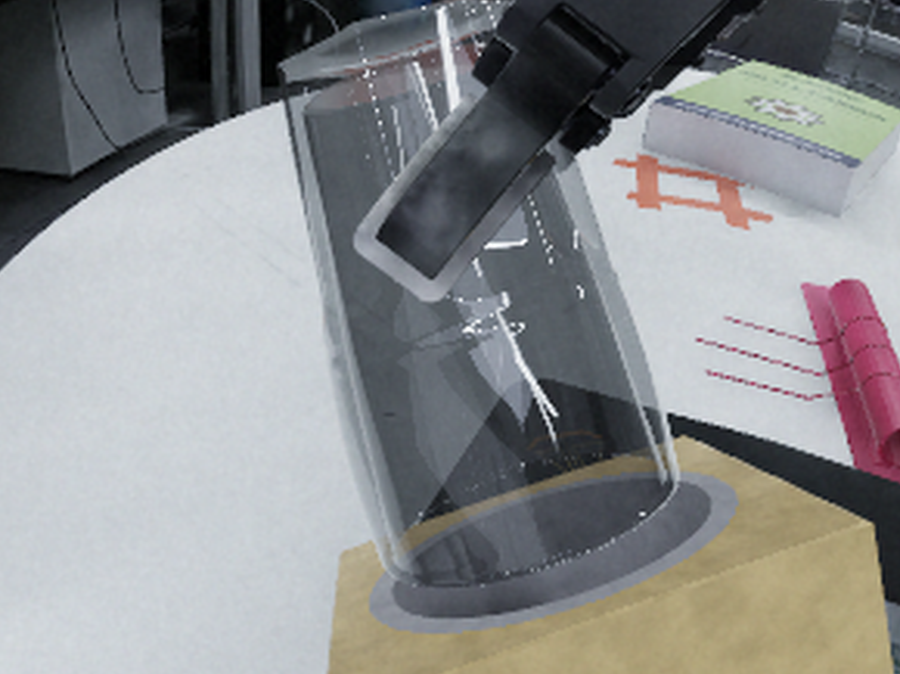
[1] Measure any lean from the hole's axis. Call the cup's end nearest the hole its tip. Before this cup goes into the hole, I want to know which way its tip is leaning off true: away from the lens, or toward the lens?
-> Away from the lens

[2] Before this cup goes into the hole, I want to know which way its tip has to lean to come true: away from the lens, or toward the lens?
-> Toward the lens

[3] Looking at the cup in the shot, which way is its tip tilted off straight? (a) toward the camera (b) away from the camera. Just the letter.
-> b

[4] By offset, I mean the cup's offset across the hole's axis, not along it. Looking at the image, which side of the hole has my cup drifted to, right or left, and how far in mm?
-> Left, 2.8 mm

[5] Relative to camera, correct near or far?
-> Near
